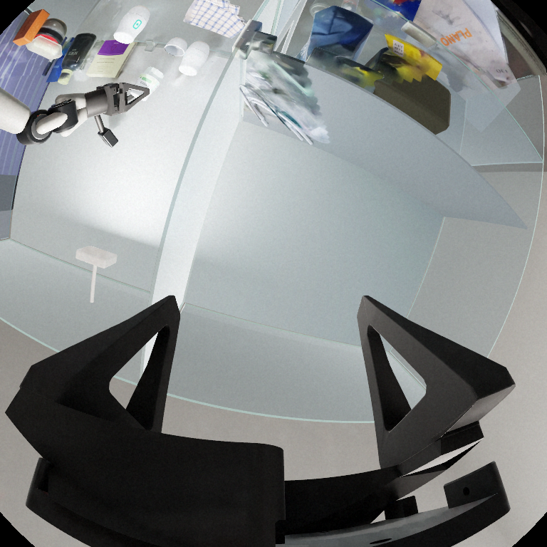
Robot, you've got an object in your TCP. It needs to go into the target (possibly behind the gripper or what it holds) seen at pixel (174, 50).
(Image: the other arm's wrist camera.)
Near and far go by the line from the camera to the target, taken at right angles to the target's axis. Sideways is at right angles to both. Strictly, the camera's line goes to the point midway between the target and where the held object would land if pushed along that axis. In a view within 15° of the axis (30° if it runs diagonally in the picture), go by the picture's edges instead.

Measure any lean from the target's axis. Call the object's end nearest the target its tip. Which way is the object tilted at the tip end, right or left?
Right
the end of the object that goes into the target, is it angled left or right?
right
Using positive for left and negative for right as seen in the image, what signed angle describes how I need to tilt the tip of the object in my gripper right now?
10°
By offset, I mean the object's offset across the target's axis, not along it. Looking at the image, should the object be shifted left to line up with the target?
No
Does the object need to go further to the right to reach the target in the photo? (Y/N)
Y
